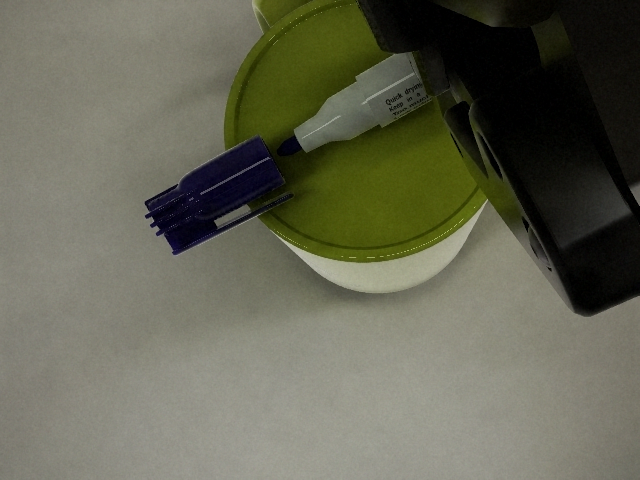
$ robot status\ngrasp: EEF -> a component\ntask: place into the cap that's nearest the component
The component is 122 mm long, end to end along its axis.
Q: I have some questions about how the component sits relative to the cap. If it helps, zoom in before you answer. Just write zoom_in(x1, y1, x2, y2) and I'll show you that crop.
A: zoom_in(220, 60, 370, 210)
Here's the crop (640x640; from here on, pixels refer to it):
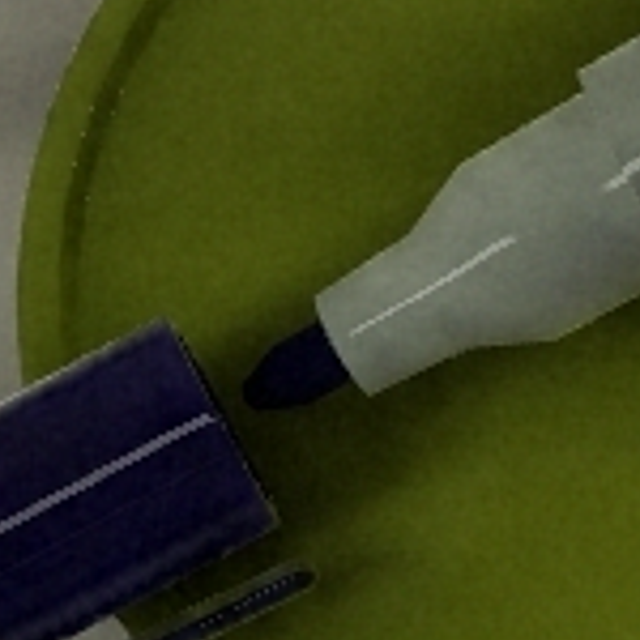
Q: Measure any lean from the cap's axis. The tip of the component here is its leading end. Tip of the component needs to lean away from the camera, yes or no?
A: No
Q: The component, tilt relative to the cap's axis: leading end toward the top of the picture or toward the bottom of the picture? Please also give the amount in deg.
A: 1.0° down
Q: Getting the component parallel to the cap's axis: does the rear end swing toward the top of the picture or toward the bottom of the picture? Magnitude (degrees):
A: 1.0° down
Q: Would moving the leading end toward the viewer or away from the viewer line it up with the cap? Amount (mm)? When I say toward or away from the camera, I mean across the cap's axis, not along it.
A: Unclear from this view: somewhere between 12.0 mm toward and 18.0 mm away. A closer look or another angle would help.
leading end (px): [243, 401]
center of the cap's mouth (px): [224, 419]
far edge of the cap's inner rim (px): [227, 417]
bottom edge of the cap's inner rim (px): [273, 509]
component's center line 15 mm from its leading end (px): [445, 287]
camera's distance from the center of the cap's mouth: 16.5 cm
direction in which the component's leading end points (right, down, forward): [-0.87, 0.45, 0.22]
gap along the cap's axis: 1.7 mm
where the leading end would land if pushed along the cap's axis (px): [220, 414]
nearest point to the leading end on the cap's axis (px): [247, 407]
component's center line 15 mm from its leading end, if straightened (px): [448, 291]
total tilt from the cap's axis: 10.7°
